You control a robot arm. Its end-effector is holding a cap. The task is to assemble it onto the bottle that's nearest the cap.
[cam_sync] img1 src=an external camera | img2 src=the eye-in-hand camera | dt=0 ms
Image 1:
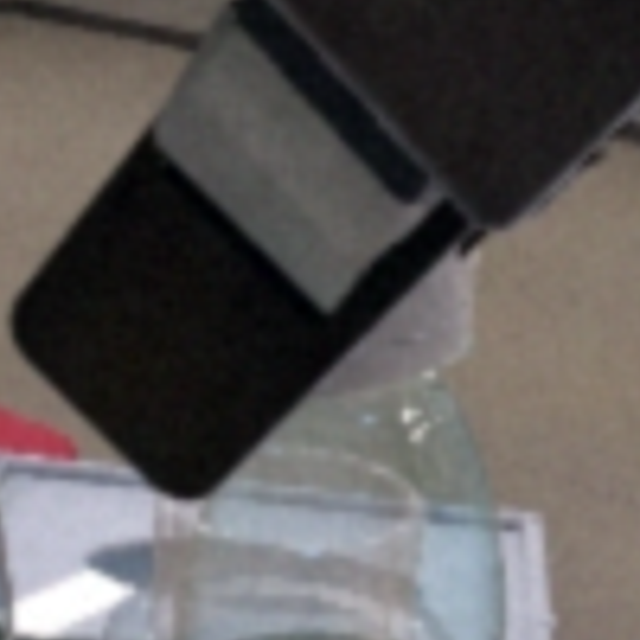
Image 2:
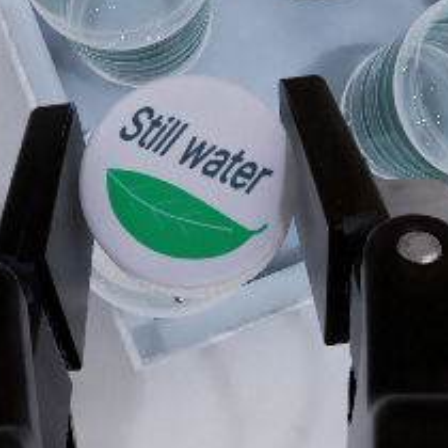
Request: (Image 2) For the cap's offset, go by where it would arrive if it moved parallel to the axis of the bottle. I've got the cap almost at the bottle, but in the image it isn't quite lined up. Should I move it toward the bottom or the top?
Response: bottom
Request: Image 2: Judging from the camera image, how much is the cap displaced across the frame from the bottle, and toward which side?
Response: 8.4 mm toward the right
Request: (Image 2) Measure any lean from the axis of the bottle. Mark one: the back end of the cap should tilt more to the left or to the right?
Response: right
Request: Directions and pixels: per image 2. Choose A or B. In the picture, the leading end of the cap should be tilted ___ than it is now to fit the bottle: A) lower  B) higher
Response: B
